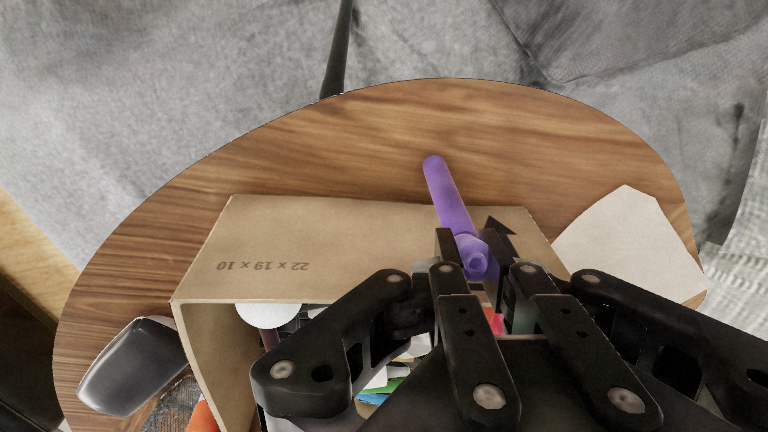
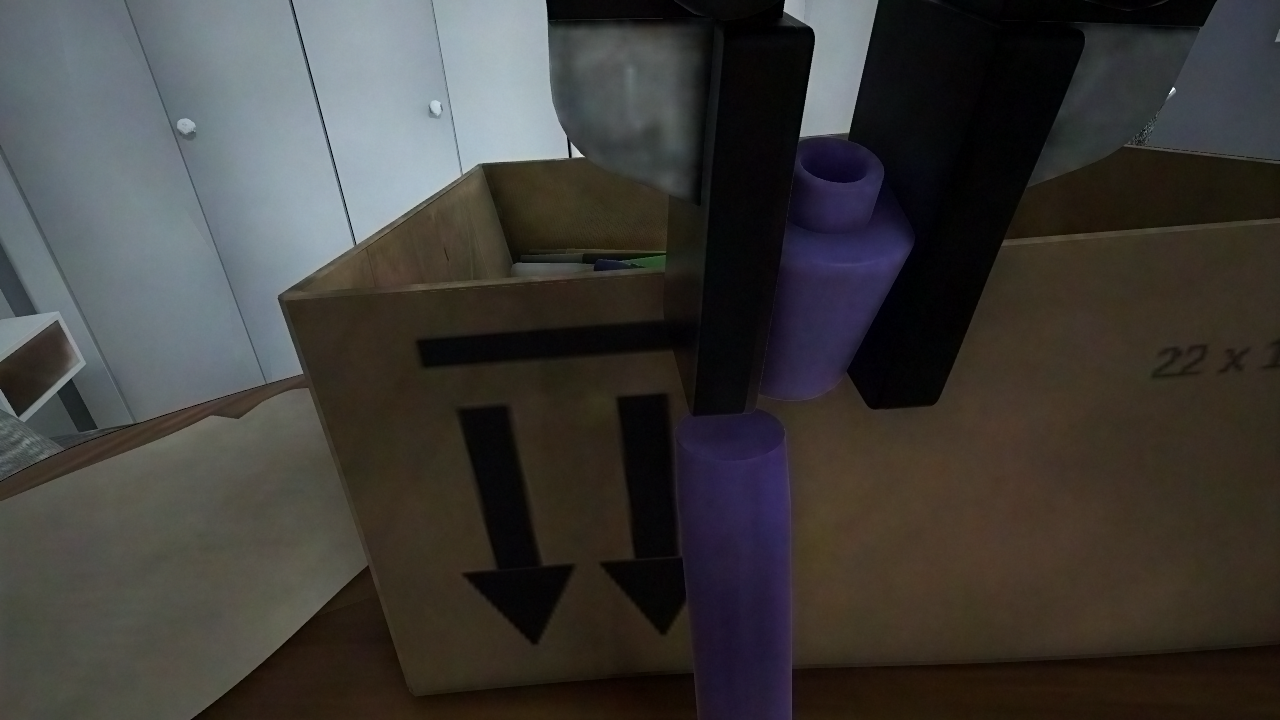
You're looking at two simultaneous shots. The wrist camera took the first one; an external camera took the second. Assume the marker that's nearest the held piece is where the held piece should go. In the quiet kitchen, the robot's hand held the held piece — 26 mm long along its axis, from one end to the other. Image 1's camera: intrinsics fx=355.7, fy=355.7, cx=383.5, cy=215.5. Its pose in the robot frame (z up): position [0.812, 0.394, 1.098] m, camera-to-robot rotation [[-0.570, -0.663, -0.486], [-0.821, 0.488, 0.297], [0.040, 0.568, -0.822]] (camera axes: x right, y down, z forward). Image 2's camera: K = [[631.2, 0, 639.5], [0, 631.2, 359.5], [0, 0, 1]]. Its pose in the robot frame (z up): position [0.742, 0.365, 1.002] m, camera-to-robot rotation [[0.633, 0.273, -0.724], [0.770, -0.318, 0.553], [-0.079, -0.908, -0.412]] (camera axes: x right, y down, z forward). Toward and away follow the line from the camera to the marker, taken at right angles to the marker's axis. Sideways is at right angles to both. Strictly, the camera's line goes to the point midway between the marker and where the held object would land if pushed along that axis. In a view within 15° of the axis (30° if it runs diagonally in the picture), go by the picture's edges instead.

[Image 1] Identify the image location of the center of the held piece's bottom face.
(463, 249)

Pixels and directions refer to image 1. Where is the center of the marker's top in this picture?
(463, 242)

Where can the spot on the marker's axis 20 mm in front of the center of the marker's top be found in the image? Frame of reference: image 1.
(473, 269)

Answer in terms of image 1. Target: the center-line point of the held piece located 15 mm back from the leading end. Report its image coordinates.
(470, 258)

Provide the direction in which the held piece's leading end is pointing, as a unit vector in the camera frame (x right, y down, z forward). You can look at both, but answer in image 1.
[0.03, -0.16, 0.99]

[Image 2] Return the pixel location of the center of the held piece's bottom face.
(779, 351)

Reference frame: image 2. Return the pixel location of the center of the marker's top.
(729, 429)

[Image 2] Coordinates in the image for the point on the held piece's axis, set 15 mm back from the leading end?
(809, 254)

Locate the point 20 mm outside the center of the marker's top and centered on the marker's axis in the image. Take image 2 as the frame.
(726, 296)

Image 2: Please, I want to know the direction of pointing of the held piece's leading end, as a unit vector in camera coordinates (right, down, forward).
[-0.03, 0.65, 0.76]

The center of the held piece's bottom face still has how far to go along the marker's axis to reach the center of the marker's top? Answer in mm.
15.3 mm

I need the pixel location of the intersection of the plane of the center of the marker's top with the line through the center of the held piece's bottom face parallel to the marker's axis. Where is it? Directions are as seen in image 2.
(778, 458)

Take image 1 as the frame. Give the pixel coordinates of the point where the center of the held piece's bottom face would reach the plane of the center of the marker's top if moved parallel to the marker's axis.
(457, 230)

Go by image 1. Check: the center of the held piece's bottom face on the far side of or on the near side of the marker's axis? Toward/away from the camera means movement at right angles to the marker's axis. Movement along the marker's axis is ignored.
Near side

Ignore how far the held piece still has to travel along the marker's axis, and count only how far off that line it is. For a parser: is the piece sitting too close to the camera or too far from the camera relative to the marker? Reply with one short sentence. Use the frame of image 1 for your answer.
It is too close to the camera.

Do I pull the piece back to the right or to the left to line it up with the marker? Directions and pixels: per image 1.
right

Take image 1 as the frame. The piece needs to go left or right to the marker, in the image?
Right

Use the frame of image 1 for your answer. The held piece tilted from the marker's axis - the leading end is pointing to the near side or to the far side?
Far side

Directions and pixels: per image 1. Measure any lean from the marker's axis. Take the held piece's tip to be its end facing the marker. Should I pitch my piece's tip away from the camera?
No.

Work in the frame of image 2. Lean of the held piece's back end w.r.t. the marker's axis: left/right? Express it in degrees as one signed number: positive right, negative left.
10

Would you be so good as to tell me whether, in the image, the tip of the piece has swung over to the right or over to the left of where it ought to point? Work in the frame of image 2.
It has swung 10° over to the left.

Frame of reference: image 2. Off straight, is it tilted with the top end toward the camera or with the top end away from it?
Top toward

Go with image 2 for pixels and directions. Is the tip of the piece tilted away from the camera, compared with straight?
Yes
